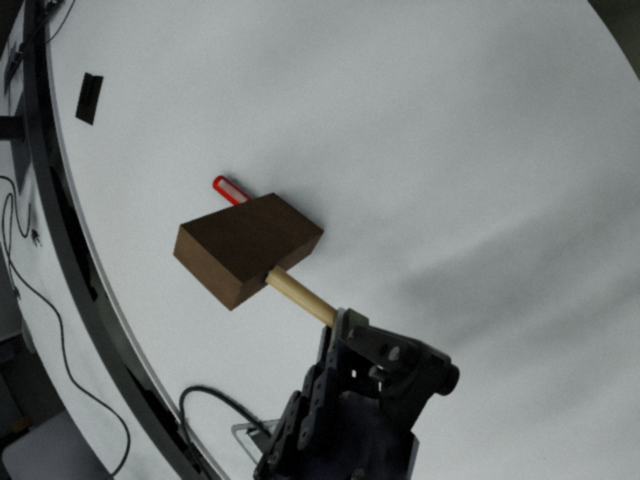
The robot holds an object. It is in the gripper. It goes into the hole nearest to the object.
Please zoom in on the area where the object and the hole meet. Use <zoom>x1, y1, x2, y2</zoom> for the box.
<zoom>230, 230, 330, 330</zoom>
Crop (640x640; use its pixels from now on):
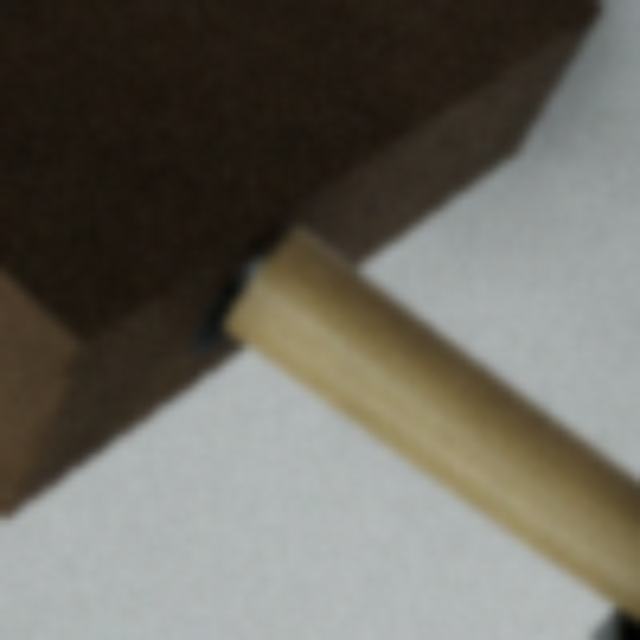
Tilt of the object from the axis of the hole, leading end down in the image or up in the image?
Down
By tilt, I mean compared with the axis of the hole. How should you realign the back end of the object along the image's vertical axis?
Tilt it down
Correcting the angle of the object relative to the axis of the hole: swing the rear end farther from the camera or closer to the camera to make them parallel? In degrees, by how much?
6.4° closer
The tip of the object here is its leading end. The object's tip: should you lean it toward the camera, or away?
away
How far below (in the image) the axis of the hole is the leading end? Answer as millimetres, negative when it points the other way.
-3
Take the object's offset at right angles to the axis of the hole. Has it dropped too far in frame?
No
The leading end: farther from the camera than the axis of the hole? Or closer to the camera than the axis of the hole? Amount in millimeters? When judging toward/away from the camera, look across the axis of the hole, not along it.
Unclear from this view: somewhere between 13 mm closer and 1 mm closer. A closer look or another angle would help.
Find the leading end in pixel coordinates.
(264, 278)
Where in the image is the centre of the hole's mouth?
(241, 298)
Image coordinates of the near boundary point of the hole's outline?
(228, 287)
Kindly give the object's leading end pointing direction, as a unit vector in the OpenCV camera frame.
[-0.81, -0.58, 0.08]
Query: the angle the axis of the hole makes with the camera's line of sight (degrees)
75.4
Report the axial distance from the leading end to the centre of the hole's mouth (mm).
2
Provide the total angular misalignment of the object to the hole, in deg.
7.3
